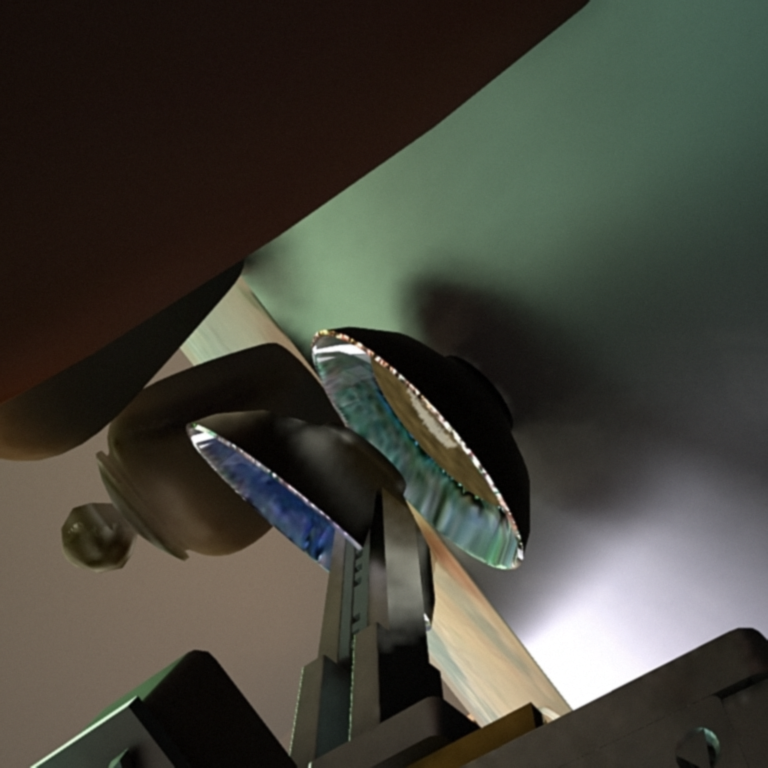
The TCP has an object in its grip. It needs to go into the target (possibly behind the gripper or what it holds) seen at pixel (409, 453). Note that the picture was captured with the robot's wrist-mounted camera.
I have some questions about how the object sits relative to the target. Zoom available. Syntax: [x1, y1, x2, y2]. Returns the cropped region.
[130, 240, 570, 680]
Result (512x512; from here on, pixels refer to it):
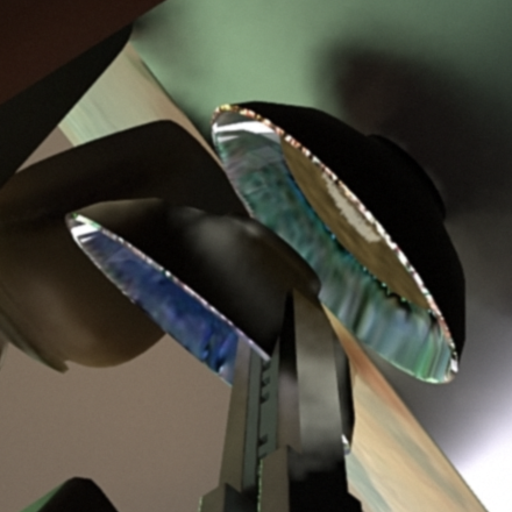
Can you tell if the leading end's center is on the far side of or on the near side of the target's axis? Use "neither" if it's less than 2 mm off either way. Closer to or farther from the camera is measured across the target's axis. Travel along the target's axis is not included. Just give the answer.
far side
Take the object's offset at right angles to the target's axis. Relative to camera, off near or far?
Far
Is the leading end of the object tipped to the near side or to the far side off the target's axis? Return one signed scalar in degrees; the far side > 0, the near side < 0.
+2
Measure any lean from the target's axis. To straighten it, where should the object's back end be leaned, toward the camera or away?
It should be leaned away from the camera.
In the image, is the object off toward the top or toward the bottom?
Top
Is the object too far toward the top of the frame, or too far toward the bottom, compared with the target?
Too far toward the top
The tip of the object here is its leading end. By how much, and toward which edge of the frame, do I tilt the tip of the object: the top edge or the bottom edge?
10° toward the bottom edge
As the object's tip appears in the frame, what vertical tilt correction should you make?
Tip tilted down
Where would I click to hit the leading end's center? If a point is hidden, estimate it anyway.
(274,251)
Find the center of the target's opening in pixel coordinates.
(324,248)
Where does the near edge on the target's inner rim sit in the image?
(366,217)
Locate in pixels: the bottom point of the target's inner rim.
(435,378)
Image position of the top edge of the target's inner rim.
(216,122)
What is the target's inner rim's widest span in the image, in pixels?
341
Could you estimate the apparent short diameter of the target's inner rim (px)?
88
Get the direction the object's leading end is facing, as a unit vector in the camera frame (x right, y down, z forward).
[0.61, -0.72, 0.32]
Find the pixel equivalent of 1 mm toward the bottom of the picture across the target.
4.2
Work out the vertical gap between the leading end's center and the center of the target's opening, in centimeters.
0.90
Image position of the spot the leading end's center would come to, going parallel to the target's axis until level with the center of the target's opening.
(301,228)
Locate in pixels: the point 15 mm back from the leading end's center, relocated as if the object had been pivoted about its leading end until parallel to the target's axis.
(227,291)
